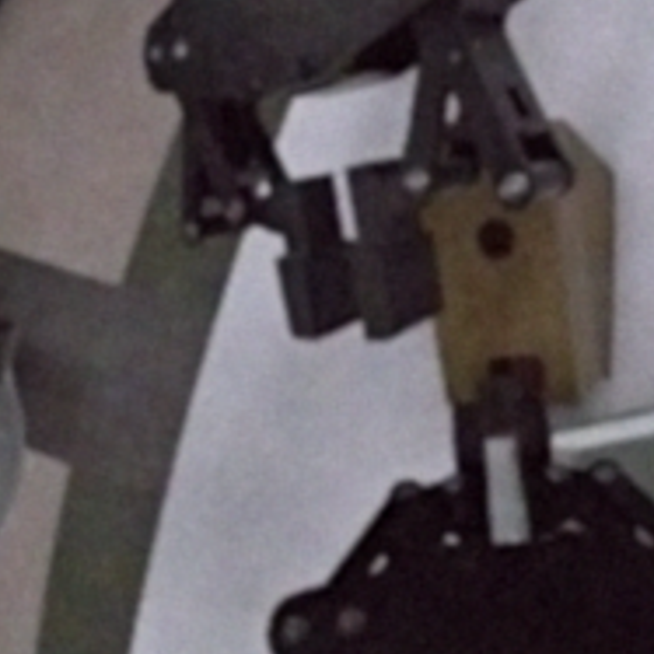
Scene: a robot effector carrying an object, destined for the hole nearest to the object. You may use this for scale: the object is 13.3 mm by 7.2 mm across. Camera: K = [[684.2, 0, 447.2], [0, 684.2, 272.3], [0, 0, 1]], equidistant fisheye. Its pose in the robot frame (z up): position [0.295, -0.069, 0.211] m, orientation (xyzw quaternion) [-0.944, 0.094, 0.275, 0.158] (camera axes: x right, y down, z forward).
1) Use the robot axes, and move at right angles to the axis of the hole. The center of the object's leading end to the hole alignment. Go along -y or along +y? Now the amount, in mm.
0.2 mm -y
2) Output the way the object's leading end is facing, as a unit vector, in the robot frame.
[-0.38, 0.61, -0.70]
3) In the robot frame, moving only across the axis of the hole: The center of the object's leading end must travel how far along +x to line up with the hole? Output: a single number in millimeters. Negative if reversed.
2.9
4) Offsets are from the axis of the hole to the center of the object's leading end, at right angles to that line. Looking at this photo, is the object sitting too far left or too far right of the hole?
It's sitting too far left.
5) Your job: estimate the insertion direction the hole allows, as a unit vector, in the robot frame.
[0.00, 0.45, -0.89]
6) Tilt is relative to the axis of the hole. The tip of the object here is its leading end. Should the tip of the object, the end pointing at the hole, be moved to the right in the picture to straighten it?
Yes
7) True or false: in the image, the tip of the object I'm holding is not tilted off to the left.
False
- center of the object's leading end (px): [494, 388]
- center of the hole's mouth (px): [516, 375]
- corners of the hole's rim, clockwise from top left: [486, 357], [542, 355], [548, 394], [492, 394]
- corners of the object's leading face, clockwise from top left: [469, 379], [517, 374], [519, 397], [472, 402]
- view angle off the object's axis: 27°
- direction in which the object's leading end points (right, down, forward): [0.01, -0.29, 0.96]
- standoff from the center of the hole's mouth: 9.7 mm
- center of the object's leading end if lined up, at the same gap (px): [504, 387]
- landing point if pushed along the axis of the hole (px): [508, 377]
